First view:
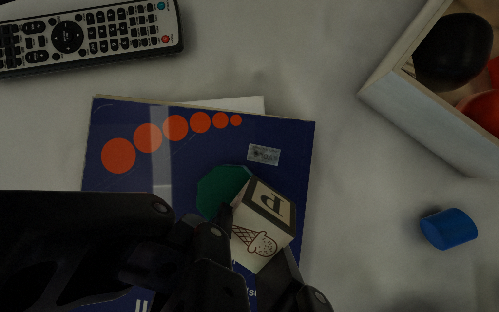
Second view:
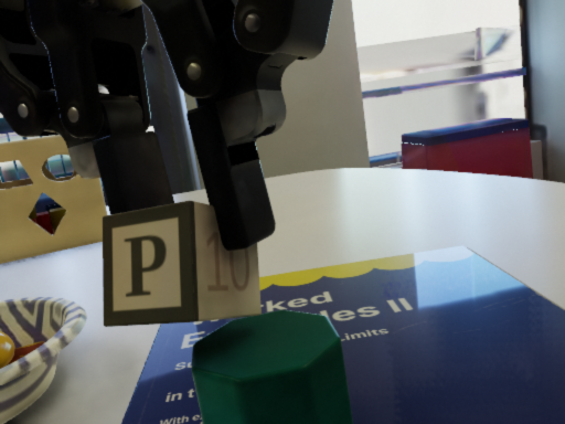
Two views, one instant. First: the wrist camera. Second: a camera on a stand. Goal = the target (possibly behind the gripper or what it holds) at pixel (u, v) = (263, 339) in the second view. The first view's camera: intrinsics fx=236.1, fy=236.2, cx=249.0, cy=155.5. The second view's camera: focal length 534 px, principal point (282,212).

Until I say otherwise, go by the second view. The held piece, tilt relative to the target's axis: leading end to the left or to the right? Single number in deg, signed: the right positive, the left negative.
-7.9
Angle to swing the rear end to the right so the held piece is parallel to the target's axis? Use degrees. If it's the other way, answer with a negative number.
-7.9
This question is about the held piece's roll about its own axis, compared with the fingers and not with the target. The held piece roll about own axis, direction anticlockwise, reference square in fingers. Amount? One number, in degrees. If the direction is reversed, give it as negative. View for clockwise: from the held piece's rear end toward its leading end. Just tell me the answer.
-0.3
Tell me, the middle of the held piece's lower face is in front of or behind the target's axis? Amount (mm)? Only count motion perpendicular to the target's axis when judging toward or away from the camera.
4.7 mm behind
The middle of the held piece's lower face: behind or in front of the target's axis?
Behind
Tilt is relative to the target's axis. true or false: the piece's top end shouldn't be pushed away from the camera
true
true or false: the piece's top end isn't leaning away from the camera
false
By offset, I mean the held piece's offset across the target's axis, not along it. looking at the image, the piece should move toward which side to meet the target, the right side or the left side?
the right side
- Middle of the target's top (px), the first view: (227,196)
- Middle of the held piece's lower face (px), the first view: (258,207)
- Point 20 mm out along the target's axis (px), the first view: (222,202)
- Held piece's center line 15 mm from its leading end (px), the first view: (254,222)
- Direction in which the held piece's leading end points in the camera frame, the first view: [0.18, -0.33, 0.93]
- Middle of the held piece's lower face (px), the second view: (186,320)
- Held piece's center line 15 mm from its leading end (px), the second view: (184,264)
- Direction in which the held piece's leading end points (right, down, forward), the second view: [0.07, 0.98, -0.17]
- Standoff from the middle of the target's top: 7.8 mm
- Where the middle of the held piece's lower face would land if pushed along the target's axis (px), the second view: (191,347)
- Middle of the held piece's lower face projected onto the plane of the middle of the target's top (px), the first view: (258,205)
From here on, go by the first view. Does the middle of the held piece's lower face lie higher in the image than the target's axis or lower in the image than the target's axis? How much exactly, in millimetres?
4.8 mm lower
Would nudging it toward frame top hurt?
No
